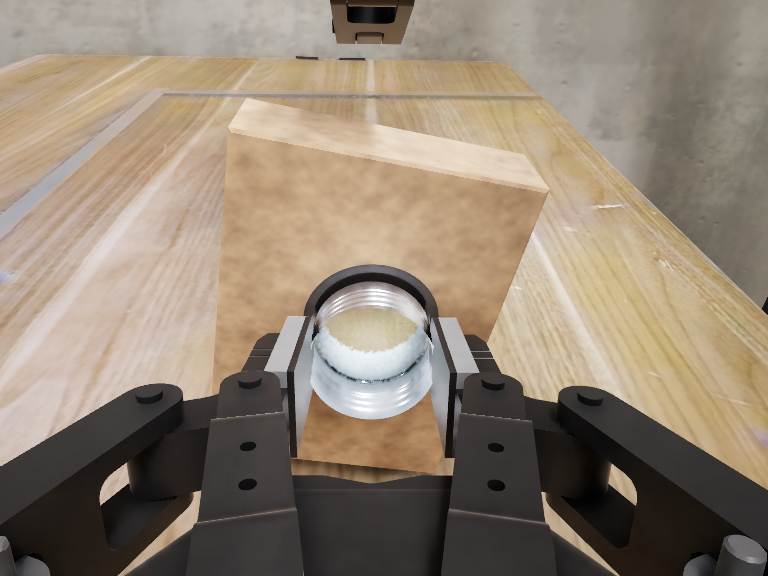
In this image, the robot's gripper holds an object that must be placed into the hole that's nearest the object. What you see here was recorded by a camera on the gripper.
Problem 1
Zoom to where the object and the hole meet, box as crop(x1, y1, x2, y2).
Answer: crop(270, 210, 460, 400)
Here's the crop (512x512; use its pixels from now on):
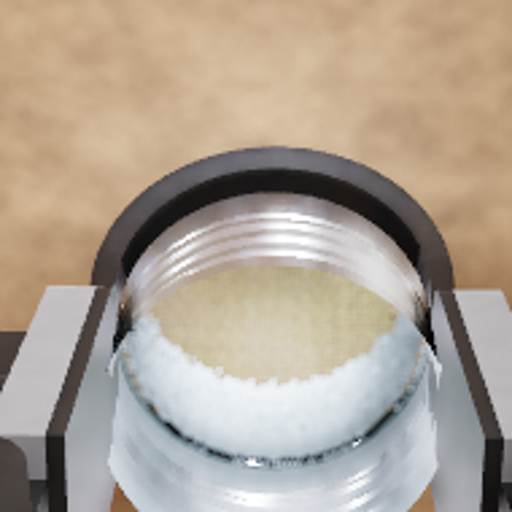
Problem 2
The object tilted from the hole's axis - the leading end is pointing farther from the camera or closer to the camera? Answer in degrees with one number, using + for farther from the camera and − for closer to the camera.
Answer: 9.4
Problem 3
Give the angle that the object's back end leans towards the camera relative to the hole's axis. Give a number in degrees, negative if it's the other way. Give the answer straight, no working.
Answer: 9.4
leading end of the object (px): (273, 332)
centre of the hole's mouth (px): (273, 302)
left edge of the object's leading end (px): (117, 338)
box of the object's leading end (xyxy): [116, 189, 430, 464]
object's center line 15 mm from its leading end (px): (274, 403)
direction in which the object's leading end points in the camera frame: [-0.02, -0.41, 0.91]
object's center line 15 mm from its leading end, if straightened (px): (277, 422)
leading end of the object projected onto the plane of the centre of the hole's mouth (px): (272, 303)
